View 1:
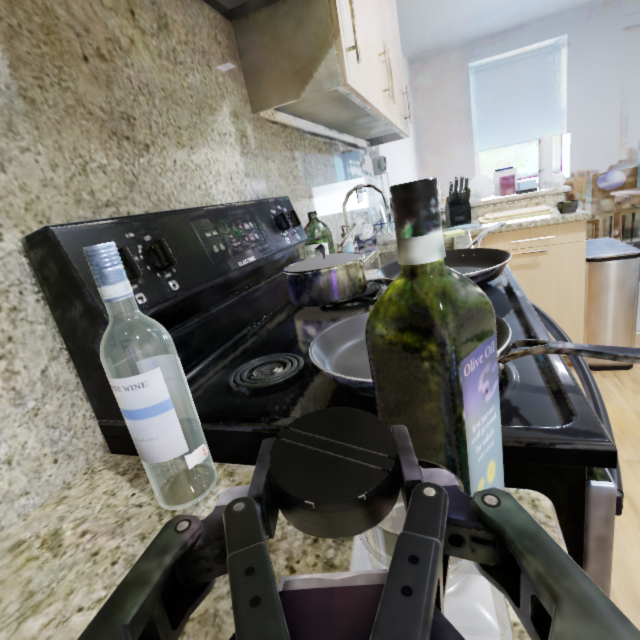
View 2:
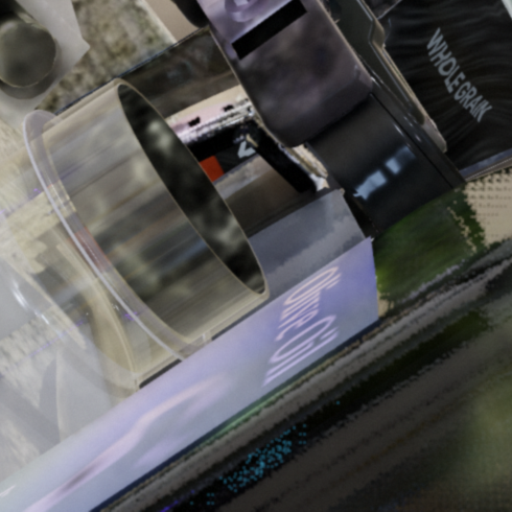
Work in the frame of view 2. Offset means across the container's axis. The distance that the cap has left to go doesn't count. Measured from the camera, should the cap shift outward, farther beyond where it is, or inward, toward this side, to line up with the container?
Inward
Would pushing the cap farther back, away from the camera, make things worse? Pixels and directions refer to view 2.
Yes
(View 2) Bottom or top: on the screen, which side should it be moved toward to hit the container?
top
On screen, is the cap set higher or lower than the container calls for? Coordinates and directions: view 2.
lower
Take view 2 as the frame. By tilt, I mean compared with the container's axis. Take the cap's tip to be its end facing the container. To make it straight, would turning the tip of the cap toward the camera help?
No
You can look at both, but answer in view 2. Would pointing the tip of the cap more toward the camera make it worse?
Yes
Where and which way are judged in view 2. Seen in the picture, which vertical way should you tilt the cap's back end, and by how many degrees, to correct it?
Down, 7°
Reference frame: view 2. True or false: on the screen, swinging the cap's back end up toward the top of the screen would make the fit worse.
True
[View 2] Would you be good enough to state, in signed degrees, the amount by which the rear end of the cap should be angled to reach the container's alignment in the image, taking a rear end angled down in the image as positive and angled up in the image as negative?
+7°
